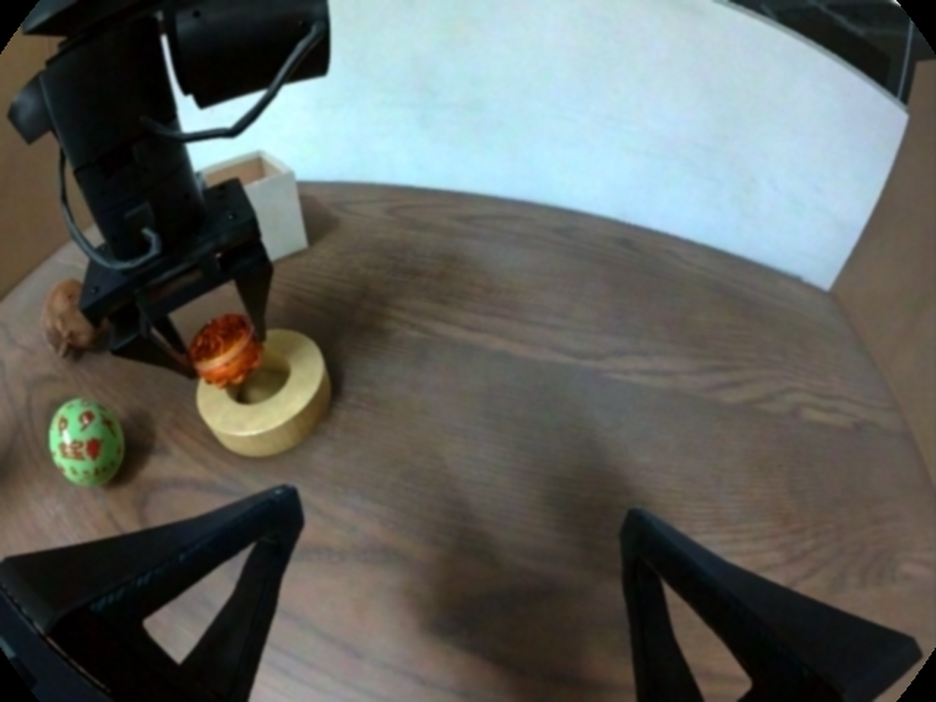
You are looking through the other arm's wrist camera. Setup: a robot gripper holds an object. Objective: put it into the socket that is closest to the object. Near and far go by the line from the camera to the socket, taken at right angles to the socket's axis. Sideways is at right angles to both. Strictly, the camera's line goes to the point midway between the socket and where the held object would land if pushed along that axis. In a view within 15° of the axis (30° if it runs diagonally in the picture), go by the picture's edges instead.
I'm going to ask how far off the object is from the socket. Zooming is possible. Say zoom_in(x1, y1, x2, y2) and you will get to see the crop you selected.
zoom_in(190, 300, 340, 450)
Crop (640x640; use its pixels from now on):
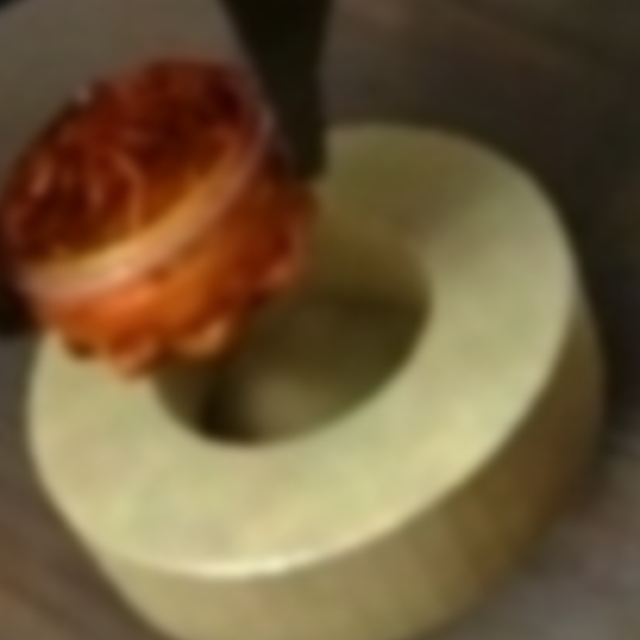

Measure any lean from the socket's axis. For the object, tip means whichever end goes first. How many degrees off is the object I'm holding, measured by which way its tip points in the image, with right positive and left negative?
5.1°

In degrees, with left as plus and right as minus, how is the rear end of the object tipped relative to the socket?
+5.1°

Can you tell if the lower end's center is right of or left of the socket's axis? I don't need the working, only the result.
left
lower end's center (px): (188, 265)
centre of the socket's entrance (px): (287, 322)
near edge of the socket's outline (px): (341, 420)
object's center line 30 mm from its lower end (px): (104, 127)
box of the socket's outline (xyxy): [149, 212, 433, 446]
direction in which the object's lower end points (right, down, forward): [0.06, 0.71, 0.70]
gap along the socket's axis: 20.2 mm
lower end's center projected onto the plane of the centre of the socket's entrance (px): (231, 348)
